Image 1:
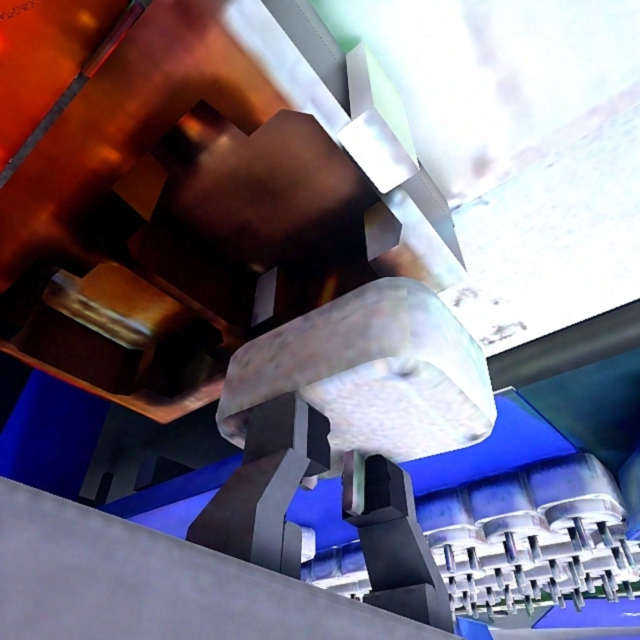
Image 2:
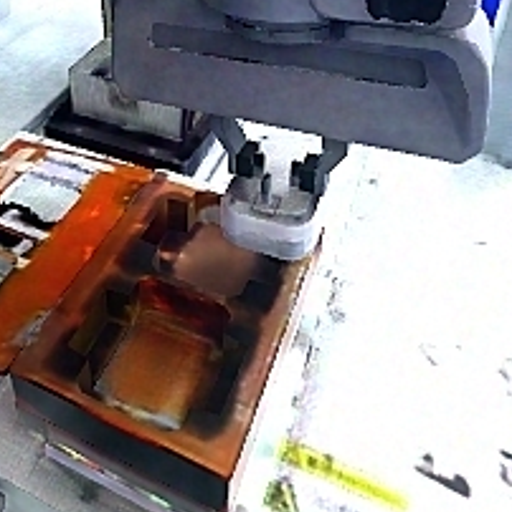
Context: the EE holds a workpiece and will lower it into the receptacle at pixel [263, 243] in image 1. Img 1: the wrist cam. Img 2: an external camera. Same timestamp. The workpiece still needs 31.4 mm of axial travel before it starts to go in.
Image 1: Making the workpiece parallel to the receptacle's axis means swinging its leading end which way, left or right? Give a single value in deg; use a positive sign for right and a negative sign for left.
-4
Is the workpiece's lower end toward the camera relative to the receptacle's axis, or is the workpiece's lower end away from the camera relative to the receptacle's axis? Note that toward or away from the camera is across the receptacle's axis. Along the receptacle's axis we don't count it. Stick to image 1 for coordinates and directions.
away
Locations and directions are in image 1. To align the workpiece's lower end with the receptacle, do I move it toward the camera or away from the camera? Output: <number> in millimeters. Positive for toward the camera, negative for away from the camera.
22
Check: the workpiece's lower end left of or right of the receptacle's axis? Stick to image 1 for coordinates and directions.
right
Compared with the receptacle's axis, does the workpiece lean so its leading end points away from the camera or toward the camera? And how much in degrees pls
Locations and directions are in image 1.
0 degrees
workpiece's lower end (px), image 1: [351, 354]
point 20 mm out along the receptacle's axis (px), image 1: [258, 283]
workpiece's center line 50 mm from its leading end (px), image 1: [346, 501]
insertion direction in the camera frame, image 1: [0.01, -0.76, 0.65]
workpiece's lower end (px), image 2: [279, 210]
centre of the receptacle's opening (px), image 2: [216, 238]
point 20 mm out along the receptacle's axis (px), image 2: [217, 216]
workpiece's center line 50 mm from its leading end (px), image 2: [280, 149]
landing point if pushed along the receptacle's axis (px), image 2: [275, 246]
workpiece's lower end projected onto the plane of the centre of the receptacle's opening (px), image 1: [348, 289]
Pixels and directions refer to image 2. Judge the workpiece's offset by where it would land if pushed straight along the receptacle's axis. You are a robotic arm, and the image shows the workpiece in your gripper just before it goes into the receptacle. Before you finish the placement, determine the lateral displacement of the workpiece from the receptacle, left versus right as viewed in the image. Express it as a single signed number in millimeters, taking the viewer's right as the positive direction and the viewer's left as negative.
+39 mm
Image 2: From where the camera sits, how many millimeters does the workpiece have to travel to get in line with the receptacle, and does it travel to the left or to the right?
39 mm, to the left
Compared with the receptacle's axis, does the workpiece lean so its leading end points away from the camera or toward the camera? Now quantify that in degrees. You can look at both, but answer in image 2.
away, 2 degrees
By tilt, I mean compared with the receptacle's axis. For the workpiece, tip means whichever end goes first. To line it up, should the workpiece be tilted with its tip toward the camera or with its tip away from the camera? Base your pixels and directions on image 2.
Tilt it 2° with its tip toward the camera.
